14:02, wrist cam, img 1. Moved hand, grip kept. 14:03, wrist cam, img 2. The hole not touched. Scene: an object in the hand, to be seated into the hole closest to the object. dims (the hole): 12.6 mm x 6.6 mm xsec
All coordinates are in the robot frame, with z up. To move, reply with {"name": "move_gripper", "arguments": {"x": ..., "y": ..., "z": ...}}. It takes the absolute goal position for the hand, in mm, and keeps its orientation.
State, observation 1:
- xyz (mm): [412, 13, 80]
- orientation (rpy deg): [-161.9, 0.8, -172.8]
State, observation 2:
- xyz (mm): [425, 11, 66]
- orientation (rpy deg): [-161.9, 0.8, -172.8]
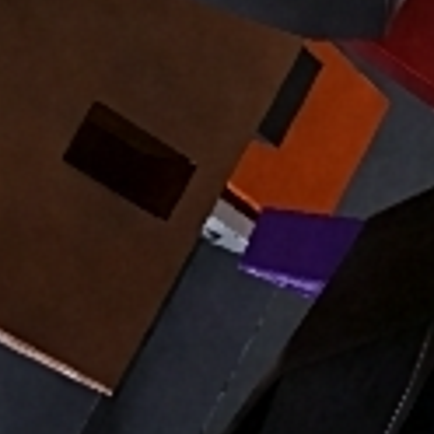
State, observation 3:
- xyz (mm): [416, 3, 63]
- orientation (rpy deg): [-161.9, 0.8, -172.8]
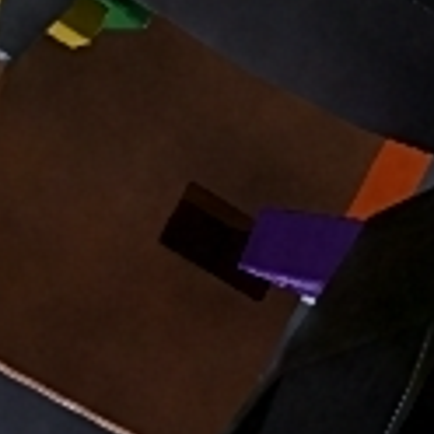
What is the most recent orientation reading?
[-161.9, 0.8, -172.8]

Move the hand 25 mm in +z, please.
{"name": "move_gripper", "arguments": {"x": 416, "y": 3, "z": 88}}
